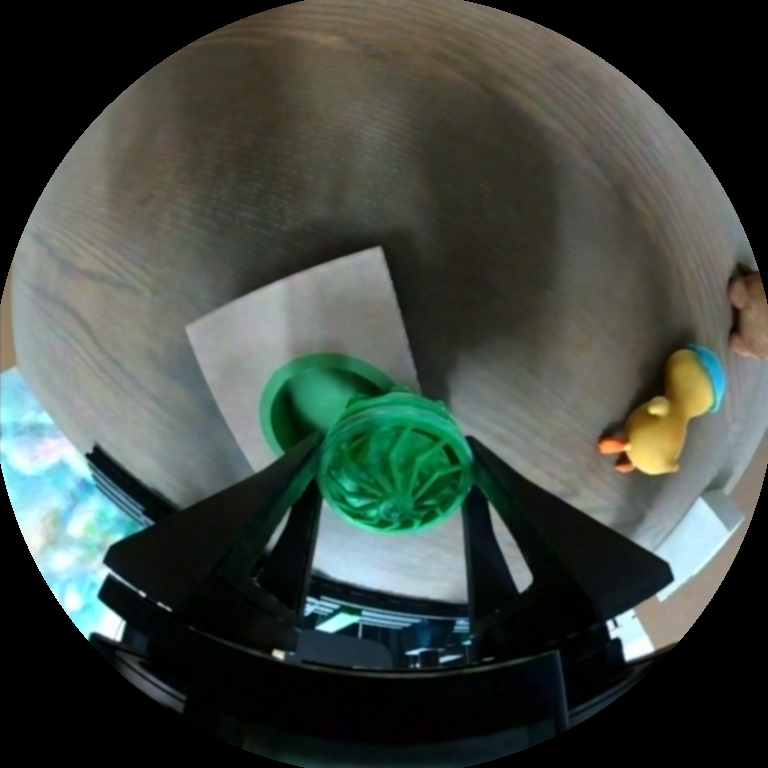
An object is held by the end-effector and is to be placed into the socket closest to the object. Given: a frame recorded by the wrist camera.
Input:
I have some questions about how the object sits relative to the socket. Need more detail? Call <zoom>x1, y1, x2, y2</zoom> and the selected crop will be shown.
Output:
<zoom>180, 230, 550, 600</zoom>
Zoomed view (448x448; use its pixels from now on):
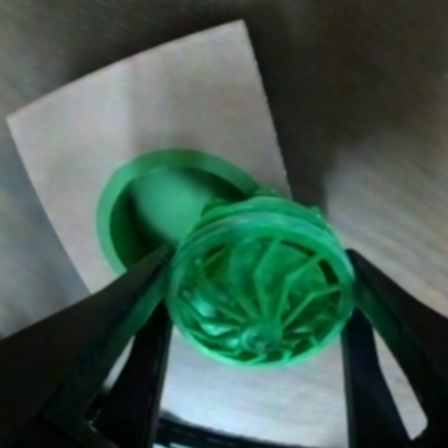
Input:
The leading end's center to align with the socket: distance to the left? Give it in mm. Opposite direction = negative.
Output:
+24.8
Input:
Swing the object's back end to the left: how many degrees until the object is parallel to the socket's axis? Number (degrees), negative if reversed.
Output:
-1
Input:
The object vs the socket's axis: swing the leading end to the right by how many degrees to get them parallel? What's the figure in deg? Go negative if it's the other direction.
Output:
-1
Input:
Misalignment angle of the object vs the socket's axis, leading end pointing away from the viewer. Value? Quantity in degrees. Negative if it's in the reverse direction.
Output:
+3
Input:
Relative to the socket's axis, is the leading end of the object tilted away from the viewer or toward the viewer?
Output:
away
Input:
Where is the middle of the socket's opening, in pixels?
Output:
(183, 242)
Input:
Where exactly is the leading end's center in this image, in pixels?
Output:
(259, 260)
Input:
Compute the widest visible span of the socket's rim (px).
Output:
160
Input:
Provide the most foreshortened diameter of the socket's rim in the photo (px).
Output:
132
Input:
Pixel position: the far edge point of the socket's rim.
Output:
(178, 300)
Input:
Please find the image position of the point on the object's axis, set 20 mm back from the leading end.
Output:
(259, 299)
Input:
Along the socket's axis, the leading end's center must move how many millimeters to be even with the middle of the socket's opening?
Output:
1.9 mm
